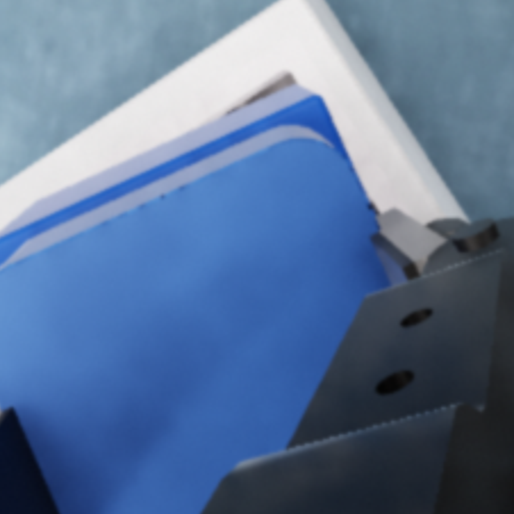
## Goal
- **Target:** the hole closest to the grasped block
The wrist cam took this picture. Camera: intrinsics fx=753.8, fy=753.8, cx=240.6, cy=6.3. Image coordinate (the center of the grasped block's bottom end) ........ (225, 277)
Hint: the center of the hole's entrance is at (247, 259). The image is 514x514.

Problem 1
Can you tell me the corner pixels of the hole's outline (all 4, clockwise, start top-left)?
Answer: (70, 207), (287, 67), (447, 318), (207, 449)
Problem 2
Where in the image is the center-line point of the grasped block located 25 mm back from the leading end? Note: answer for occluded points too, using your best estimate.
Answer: (226, 318)
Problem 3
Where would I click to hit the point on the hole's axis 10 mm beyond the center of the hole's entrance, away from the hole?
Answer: (237, 273)
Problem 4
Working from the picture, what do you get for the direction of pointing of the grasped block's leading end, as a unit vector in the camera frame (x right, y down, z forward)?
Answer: [-0.02, 0.06, 1.00]
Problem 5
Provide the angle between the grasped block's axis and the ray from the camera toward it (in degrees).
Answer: 16
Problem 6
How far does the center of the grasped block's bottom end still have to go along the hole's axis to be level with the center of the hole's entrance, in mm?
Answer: 14 mm
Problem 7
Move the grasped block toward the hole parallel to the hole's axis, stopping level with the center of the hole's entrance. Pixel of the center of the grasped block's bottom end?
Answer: (240, 257)
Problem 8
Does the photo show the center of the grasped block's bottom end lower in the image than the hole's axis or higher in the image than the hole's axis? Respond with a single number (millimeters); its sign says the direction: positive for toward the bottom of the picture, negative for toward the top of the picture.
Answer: 0
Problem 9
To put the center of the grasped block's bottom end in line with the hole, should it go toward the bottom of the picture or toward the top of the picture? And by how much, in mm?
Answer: 0 mm
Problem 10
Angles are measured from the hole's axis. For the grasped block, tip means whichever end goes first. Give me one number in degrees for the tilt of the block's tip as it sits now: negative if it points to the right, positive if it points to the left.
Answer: +15°
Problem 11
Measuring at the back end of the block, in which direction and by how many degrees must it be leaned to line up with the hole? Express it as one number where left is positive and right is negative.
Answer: +15°
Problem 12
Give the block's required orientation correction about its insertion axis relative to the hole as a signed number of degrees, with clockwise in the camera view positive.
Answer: -9°
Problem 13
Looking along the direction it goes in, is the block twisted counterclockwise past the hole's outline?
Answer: No.
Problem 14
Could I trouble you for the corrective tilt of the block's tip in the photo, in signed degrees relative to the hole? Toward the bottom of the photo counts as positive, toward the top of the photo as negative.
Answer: -2°
